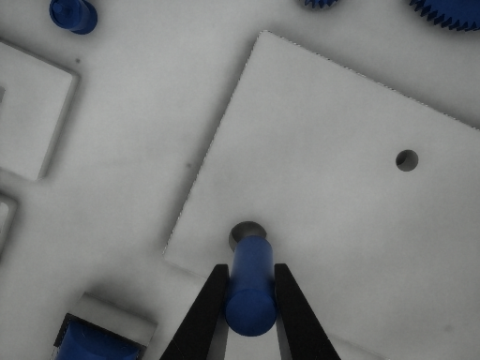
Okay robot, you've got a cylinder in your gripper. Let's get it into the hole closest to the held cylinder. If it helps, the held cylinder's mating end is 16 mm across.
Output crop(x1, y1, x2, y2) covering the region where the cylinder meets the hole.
crop(170, 210, 310, 350)
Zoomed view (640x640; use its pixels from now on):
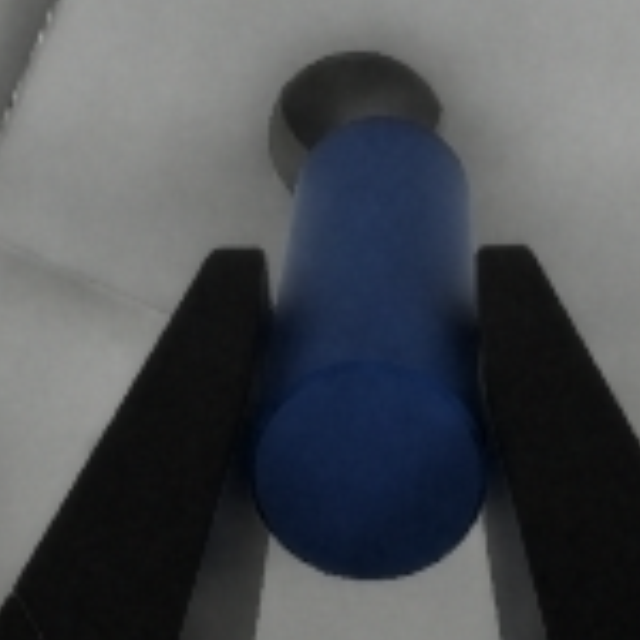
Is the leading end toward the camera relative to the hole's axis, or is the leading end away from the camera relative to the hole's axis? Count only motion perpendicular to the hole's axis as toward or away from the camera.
Away
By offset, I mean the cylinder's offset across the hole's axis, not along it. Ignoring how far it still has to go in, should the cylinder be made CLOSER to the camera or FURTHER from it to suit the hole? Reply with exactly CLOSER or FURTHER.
CLOSER
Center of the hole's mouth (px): [357, 137]
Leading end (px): [382, 197]
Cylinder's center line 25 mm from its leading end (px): [377, 312]
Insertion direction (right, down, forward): [0.05, -0.20, 0.98]
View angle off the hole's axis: 20 degrees
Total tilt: 1 degree
